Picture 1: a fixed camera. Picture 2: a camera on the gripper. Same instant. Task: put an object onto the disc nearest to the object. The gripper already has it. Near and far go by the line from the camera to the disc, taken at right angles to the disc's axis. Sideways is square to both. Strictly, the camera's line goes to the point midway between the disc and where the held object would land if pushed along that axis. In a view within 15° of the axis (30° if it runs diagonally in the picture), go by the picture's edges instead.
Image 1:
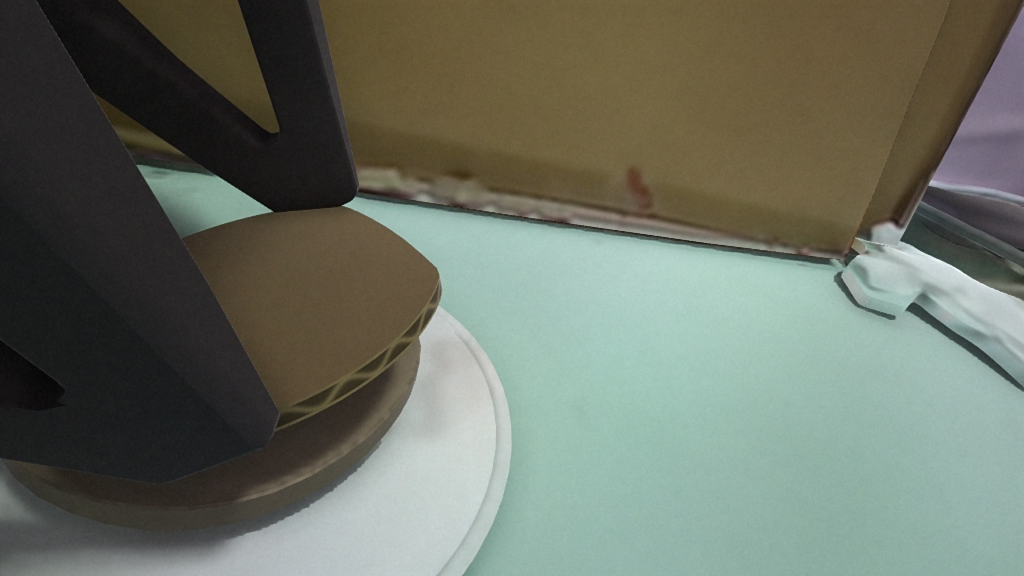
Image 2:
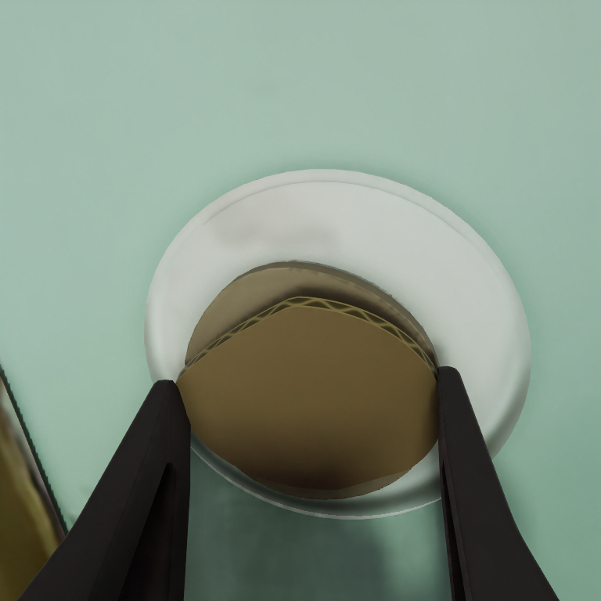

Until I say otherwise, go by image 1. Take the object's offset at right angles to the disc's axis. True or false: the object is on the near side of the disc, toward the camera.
True
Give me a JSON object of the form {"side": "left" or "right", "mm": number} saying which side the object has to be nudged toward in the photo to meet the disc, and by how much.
{"side": "left", "mm": 3}
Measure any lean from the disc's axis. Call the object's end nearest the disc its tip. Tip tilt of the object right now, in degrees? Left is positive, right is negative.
-19°
